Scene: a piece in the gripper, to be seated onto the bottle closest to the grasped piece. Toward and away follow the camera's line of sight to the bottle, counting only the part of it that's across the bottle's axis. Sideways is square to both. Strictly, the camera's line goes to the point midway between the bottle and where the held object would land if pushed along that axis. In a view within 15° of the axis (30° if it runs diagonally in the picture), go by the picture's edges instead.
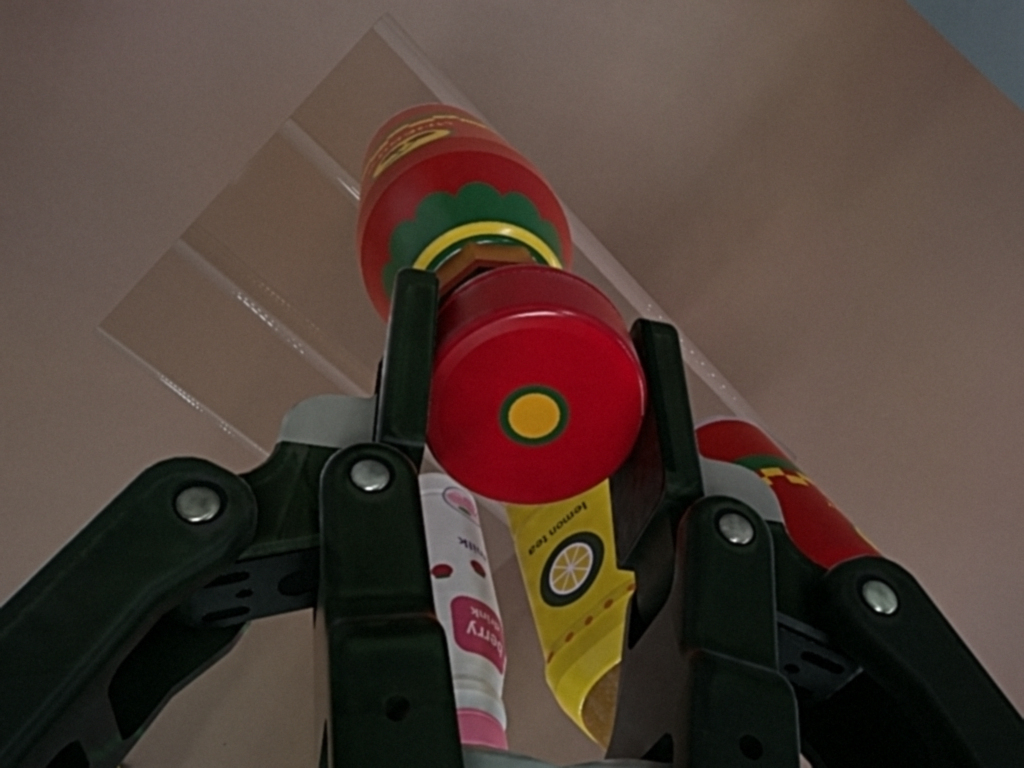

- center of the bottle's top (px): (498, 331)
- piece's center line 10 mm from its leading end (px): (530, 388)
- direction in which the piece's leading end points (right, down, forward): [-0.05, -0.46, 0.88]
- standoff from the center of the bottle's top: 22.0 mm
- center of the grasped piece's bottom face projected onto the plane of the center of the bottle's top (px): (506, 320)

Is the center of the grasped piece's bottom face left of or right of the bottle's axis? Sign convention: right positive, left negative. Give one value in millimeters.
2.5

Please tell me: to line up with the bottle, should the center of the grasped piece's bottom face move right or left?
left

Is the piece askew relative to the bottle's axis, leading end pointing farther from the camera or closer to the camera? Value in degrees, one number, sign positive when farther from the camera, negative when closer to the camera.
-1.7

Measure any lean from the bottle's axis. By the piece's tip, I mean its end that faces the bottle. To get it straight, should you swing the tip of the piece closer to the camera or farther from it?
farther

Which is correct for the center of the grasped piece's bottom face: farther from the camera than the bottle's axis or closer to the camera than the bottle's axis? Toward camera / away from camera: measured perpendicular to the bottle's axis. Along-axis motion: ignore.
closer

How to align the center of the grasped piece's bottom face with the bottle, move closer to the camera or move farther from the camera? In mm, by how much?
1.4 mm farther
